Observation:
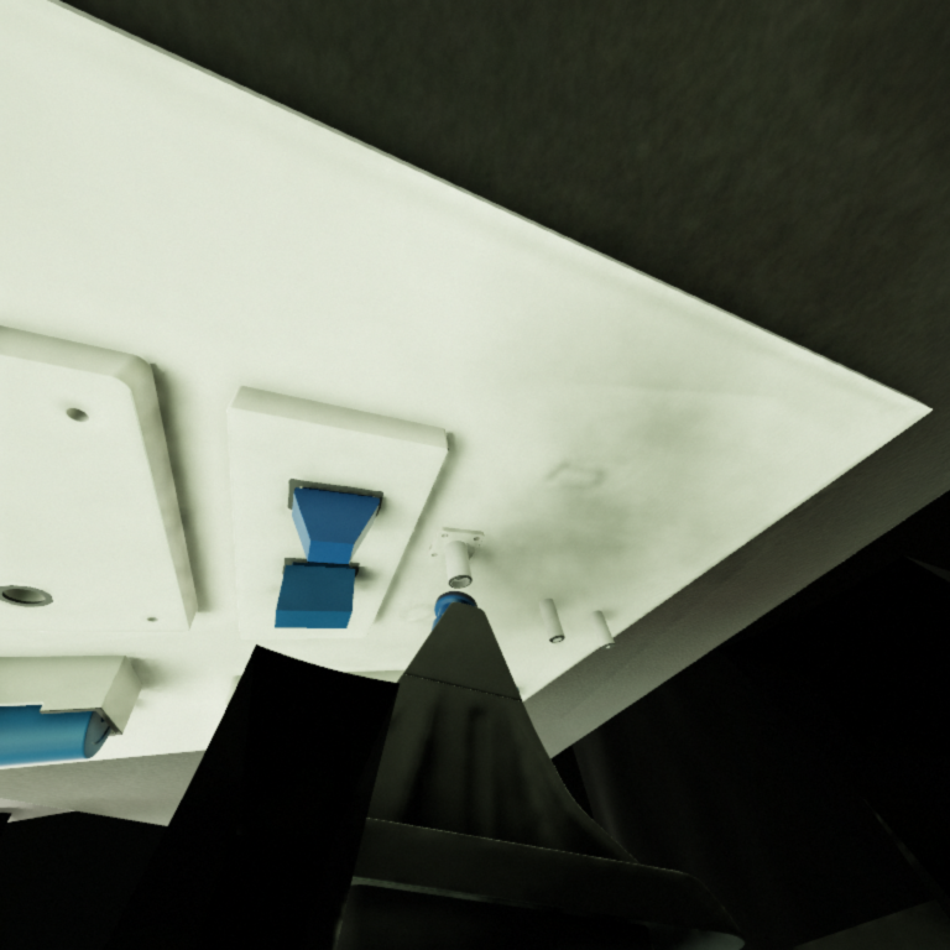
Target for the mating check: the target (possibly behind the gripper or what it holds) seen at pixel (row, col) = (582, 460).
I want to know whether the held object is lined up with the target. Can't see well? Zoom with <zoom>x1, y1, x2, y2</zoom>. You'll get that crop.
<zoom>390, 540, 520, 670</zoom>
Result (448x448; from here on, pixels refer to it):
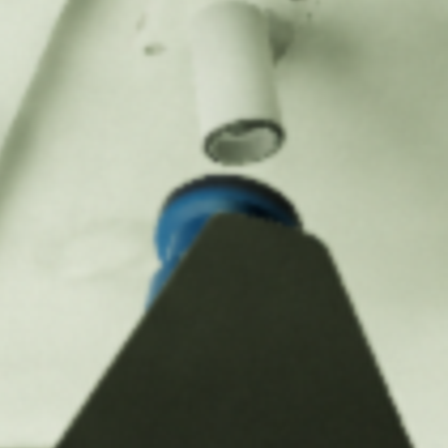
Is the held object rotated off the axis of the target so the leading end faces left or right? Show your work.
Leading end at [231, 224]
10 mm back along its center line: [217, 308]
If it were straight, that would be at [244, 326]
The difference has a component of 23.7 px left
At about 10.92 px/mm, that's 23.7 / 10.92 = 2.2 mm
Its rear end leans asin(2.2 / 10) = 13° that way, so its leading end points right
Answer: Right
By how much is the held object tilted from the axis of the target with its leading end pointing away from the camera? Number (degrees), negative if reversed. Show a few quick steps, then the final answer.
If it were straight, the held object would be seen about 65° from end-on
It's seen about 47° from end-on
Its rear end leans 65 - 47 = 18° towards the camera, so its leading end points away from the camera
Answer: 18
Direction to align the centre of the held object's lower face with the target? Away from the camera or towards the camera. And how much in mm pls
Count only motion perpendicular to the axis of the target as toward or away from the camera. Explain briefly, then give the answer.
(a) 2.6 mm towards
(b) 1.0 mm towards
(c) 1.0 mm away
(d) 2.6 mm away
Leading end at [231, 224], target at [244, 145]
Gap along the axis ≈ 6.7 mm
Pushed straight on, it lands at [223, 162]
Its miss has a component of 12.8 px away from the camera
Scale that way ≈ 4.86 px/mm
Offset = 12.8 / 4.86 = 2.6 mm
Answer: a
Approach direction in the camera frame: [-0.16, -0.71, 0.69]
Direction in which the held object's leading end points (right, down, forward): [0.08, -0.46, 0.88]
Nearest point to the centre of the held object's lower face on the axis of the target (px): [253, 208]
